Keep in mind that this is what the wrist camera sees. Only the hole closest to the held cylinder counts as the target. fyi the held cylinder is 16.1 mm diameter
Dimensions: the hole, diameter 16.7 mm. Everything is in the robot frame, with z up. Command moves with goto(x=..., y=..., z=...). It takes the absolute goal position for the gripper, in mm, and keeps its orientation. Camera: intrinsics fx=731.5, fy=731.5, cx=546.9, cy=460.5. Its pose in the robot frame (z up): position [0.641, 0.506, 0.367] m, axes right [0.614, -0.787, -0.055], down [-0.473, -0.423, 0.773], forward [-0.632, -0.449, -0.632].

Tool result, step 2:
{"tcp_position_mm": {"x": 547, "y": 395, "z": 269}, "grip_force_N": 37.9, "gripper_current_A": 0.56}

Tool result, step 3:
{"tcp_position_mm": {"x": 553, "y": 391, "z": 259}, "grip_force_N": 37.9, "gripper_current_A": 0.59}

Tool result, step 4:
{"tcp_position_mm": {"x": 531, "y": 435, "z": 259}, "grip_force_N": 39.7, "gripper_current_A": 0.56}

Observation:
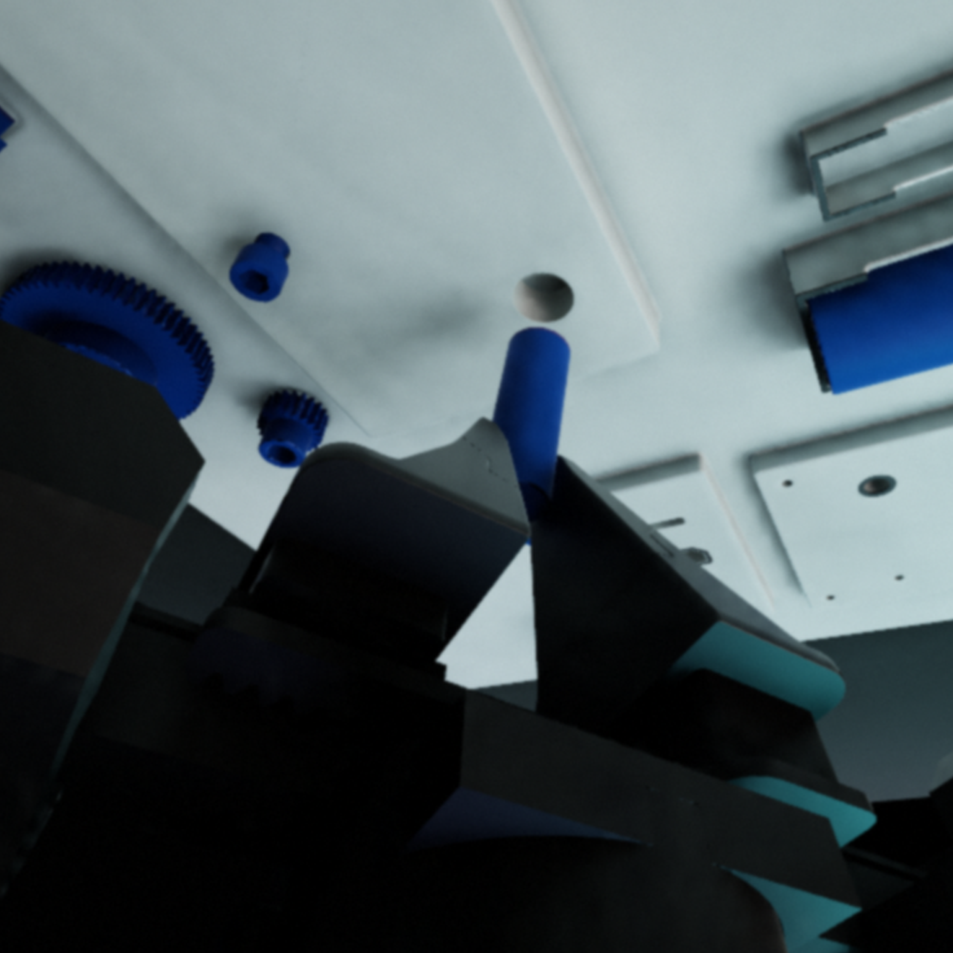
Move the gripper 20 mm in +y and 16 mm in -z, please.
goto(x=531, y=455, z=243)
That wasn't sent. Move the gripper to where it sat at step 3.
goto(x=553, y=391, z=259)
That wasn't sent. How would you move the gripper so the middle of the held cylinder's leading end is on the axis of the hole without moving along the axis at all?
goto(x=531, y=435, z=259)
